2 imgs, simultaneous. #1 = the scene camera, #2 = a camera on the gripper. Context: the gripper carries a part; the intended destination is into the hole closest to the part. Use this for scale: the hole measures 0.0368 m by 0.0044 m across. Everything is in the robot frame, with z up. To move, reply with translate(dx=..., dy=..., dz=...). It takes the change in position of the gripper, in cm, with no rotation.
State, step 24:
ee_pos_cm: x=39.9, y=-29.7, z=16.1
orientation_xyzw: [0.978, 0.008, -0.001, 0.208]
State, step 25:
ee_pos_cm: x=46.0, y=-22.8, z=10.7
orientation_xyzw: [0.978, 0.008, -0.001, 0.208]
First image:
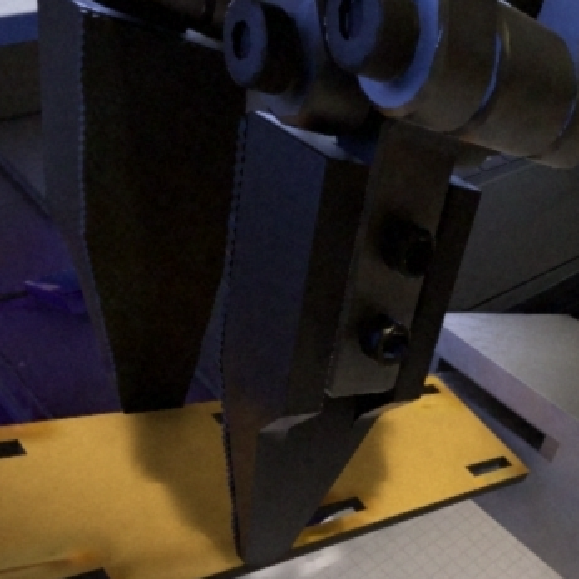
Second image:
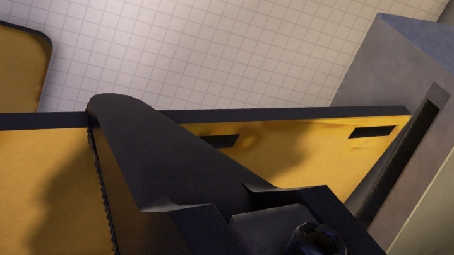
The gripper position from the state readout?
x=46.0, y=-22.8, z=10.7
